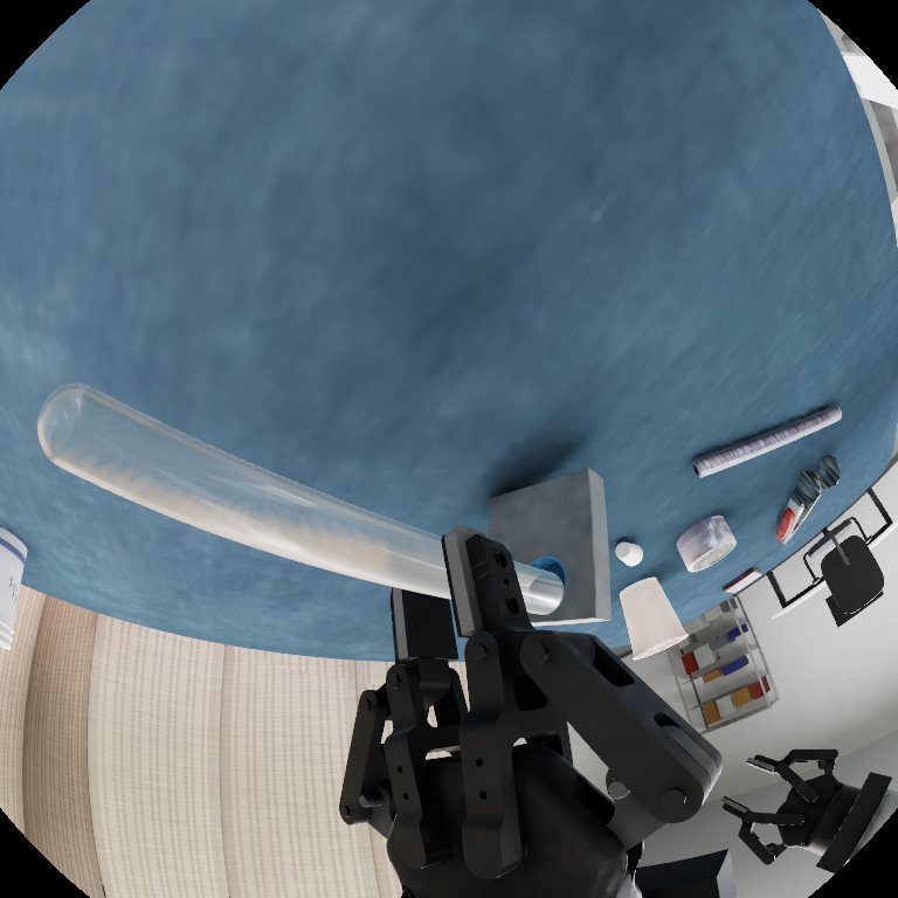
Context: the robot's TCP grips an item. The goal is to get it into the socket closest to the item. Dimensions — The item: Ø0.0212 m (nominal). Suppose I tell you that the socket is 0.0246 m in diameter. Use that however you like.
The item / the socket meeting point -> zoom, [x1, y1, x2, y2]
[490, 490, 640, 640]
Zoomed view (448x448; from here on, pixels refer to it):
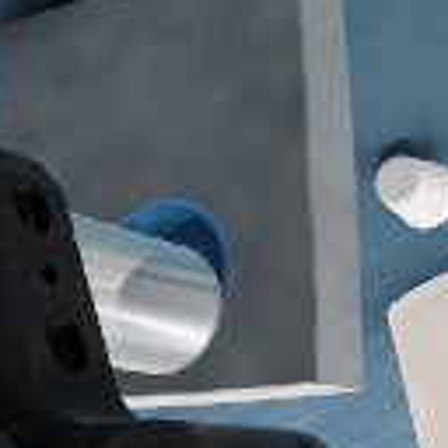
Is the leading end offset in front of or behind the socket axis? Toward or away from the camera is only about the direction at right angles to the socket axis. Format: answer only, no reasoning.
in front
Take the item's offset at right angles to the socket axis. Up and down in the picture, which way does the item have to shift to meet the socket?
Up
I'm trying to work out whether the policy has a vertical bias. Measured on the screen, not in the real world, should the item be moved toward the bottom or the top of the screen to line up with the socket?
Top
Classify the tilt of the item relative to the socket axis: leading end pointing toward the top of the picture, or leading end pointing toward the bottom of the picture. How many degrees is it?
0°
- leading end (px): [165, 309]
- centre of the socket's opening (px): [162, 274]
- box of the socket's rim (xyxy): [103, 203, 224, 344]
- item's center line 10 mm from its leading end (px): [130, 302]
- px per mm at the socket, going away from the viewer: 4.8
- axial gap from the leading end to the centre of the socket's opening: 8.8 mm
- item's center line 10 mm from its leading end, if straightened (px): [130, 301]
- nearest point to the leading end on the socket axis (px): [133, 266]
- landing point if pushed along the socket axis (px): [194, 316]
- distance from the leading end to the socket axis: 10.2 mm
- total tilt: 0°
